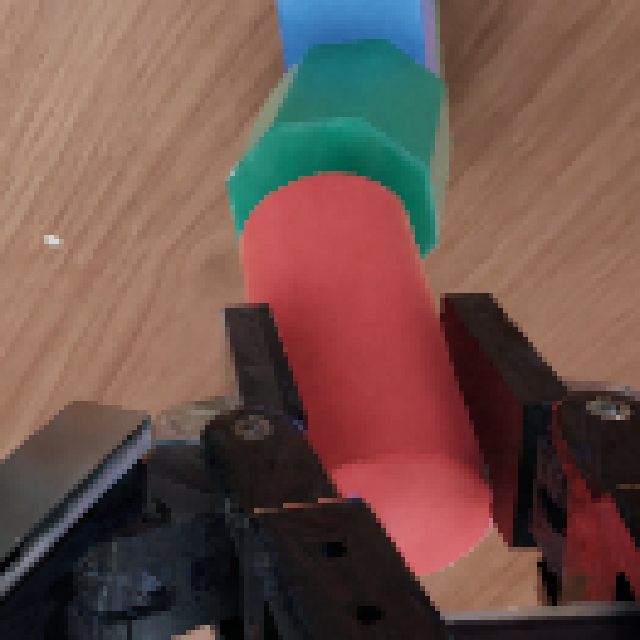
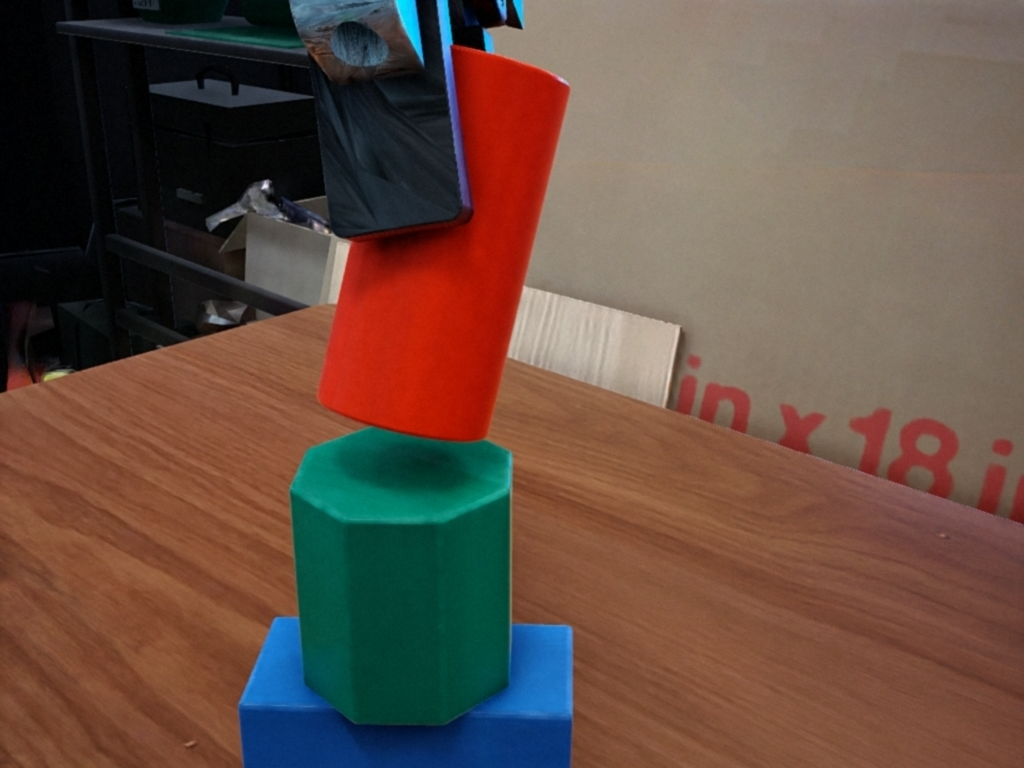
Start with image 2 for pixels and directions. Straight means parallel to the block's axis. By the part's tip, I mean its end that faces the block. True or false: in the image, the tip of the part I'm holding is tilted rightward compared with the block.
False

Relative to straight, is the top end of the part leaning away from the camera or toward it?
It leans 13 degrees away from the camera.
